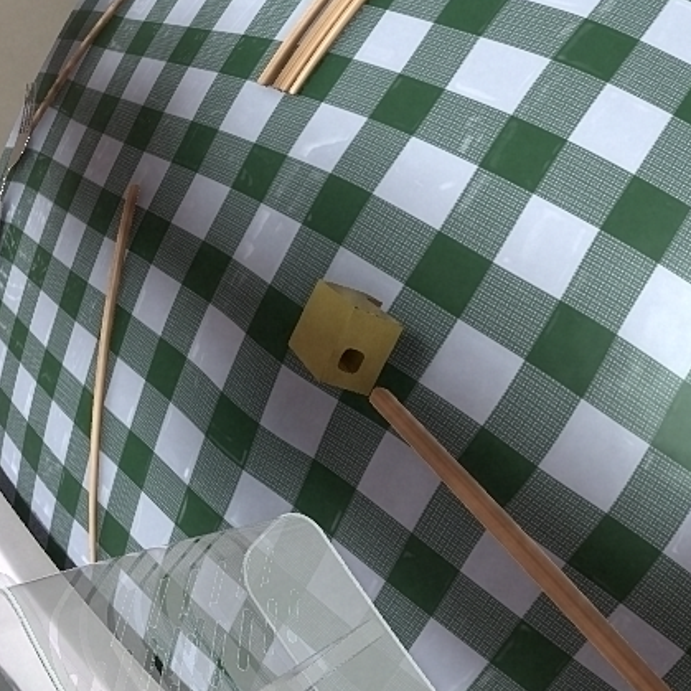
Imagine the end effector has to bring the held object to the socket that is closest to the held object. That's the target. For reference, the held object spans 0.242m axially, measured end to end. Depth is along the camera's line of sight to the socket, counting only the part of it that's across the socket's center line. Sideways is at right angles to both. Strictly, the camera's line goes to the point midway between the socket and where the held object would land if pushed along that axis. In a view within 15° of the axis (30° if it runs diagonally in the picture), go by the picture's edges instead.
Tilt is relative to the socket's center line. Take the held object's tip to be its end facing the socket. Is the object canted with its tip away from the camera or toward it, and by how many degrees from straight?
Tip toward the camera, 12.4°
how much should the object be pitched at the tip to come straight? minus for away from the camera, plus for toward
-12.4°
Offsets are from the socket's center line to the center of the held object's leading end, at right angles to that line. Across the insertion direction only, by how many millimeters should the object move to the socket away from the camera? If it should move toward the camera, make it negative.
-3.6 mm
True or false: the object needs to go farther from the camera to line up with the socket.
False
